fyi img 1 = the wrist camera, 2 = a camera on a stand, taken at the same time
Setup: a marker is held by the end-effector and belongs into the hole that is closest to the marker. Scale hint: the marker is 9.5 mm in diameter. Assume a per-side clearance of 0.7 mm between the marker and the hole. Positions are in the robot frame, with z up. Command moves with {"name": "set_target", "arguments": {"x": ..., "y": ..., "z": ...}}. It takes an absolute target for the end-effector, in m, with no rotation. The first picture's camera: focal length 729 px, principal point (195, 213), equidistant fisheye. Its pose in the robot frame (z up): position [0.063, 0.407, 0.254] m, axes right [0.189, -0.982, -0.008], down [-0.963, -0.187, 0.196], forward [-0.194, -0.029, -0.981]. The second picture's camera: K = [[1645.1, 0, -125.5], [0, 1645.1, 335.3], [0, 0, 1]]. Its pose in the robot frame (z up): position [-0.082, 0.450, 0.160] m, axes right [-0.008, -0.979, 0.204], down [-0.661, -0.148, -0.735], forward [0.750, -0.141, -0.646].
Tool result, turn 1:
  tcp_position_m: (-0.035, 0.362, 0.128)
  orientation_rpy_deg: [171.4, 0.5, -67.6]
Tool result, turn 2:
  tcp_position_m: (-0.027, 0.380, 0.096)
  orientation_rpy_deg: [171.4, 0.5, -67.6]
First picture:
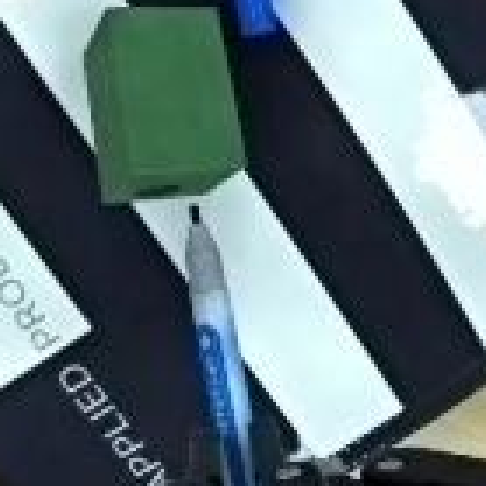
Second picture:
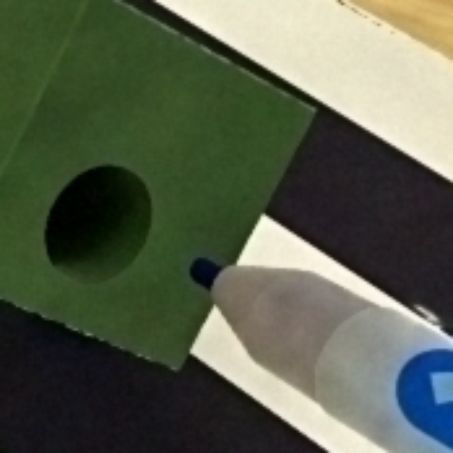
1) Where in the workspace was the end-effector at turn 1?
(-0.035, 0.362, 0.128)

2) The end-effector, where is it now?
(-0.027, 0.380, 0.096)

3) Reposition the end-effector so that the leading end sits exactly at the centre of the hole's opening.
{"name": "set_target", "arguments": {"x": -0.025, "y": 0.389, "z": 0.097}}
